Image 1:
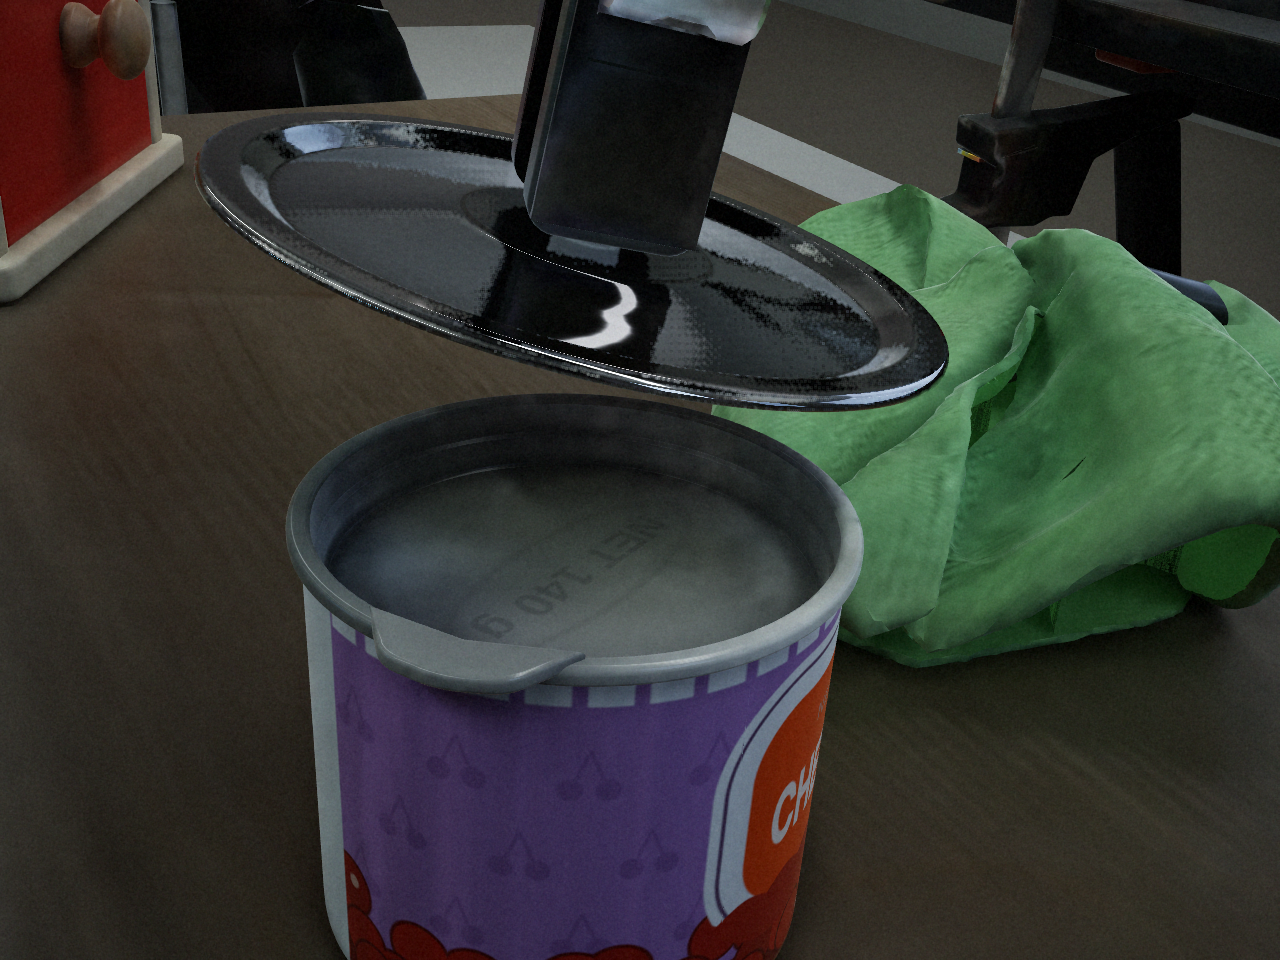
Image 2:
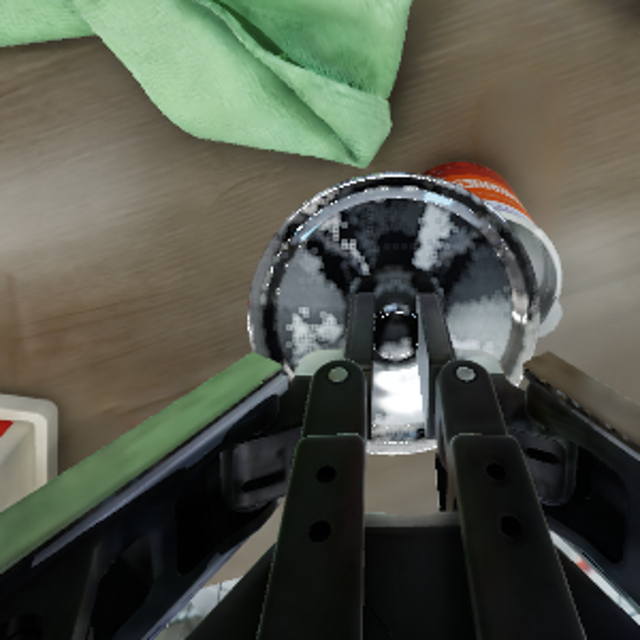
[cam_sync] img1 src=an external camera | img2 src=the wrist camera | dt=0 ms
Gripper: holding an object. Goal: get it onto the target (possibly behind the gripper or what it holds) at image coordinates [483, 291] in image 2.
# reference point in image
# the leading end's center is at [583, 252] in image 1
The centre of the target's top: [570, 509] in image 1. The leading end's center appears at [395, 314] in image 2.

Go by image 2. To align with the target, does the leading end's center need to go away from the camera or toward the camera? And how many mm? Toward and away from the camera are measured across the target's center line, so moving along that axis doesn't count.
away, 12.2 mm

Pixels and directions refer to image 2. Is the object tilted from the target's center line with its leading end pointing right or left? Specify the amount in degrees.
left, 2.1°

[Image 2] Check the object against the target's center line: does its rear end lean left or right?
right

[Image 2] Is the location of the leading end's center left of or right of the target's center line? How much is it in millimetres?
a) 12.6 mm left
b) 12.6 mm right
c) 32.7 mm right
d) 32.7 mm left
d

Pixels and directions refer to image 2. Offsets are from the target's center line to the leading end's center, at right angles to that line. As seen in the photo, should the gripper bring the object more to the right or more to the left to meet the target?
It should bring it more to the right.

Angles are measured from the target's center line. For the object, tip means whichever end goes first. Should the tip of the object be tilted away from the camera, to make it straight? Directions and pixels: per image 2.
No

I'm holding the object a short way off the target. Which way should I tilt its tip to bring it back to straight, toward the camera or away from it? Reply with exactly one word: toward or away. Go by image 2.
toward

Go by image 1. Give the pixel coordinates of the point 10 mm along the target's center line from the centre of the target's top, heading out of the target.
[573, 430]

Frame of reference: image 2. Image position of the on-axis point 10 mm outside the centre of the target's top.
[488, 308]

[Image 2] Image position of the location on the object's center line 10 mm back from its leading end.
[396, 329]

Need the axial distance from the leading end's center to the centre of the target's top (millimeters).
19.4 mm

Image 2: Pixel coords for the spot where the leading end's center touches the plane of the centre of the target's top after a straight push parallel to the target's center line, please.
[394, 279]

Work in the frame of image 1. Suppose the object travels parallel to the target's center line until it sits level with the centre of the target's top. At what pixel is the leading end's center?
[577, 388]

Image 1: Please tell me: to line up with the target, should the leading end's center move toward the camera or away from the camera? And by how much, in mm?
toward, 34.9 mm

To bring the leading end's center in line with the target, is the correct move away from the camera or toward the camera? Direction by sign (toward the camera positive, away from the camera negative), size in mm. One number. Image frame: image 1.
34.9
